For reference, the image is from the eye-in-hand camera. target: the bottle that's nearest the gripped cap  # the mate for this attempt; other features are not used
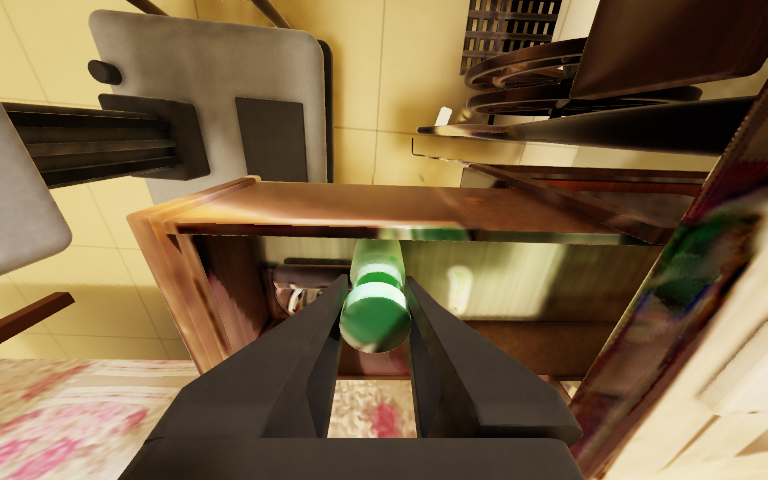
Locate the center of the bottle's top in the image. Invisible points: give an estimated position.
[377, 291]
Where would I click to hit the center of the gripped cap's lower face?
[375, 309]
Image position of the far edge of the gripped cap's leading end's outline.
[375, 335]
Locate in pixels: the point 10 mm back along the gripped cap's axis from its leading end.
[375, 325]
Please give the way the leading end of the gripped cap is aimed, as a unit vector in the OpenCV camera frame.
[-0.03, -0.36, 0.93]
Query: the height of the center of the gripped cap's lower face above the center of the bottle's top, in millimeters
10.2
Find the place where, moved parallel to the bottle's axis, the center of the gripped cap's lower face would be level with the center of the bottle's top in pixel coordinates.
[376, 294]
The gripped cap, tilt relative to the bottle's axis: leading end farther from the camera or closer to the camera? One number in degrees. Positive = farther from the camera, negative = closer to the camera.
+4.0
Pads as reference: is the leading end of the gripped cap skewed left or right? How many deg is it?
0.4 deg left
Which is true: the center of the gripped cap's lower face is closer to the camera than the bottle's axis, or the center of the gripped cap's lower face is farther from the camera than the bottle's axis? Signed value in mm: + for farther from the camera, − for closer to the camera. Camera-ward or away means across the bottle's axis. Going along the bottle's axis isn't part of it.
+2.0
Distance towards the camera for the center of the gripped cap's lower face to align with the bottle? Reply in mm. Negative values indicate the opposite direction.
+2.0
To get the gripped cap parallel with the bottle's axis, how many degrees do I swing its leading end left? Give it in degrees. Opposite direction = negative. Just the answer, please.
-0.5
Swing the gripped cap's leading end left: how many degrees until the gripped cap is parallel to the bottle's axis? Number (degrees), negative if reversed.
-0.5
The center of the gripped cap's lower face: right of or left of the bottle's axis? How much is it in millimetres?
0.6 mm left
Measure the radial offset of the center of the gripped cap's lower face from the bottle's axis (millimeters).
2.1
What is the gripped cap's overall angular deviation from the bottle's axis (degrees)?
4.0
